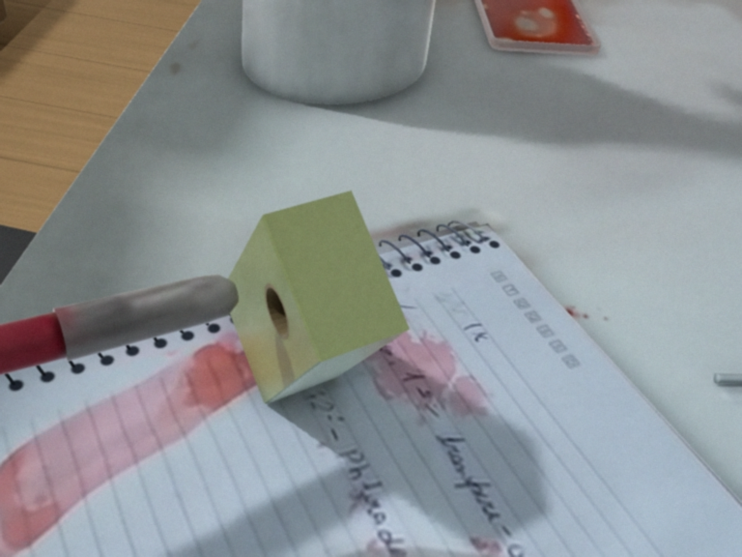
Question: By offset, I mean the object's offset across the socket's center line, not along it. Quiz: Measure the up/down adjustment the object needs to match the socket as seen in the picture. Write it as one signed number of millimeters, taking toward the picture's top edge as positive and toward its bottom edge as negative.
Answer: -8 mm
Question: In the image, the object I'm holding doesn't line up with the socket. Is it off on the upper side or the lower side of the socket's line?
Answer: upper
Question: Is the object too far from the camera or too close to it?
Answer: Too far from the camera, by 2 mm.
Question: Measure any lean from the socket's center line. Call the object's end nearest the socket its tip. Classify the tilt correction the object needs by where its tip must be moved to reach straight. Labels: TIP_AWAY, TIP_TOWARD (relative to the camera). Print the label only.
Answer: TIP_TOWARD
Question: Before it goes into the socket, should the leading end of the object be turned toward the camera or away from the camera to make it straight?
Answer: toward
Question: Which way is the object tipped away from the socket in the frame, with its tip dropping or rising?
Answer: dropping
